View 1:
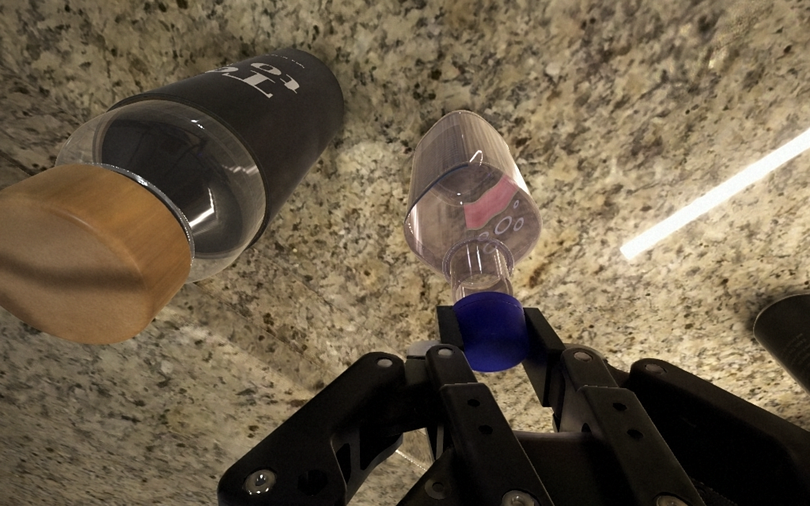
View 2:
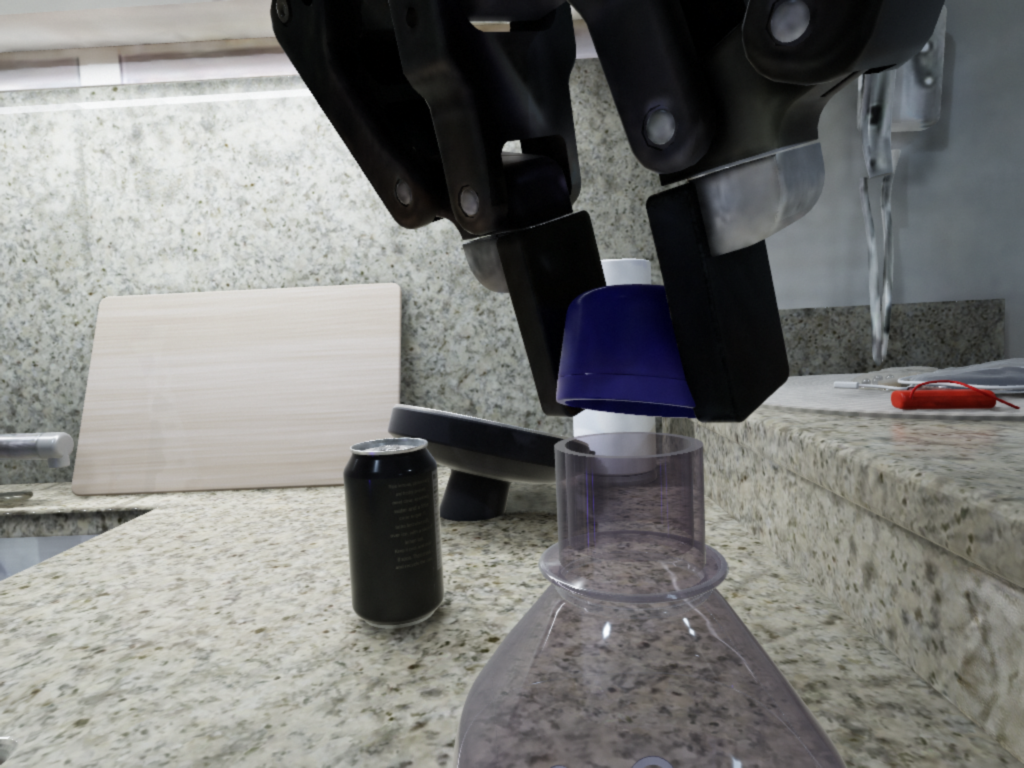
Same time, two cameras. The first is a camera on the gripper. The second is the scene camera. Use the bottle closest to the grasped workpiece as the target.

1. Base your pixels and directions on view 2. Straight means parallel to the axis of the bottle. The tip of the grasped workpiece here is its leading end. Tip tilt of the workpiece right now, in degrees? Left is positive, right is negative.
+6°
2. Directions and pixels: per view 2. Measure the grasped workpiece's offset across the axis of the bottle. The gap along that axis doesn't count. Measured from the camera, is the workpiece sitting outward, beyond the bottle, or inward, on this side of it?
Outward
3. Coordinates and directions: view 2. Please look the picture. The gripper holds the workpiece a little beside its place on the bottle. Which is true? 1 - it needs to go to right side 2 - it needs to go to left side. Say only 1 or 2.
2
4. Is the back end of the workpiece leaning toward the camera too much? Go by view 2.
No
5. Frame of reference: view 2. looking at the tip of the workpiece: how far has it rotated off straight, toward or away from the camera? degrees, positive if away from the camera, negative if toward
-12°
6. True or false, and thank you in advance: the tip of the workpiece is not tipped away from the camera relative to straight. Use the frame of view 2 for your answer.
True
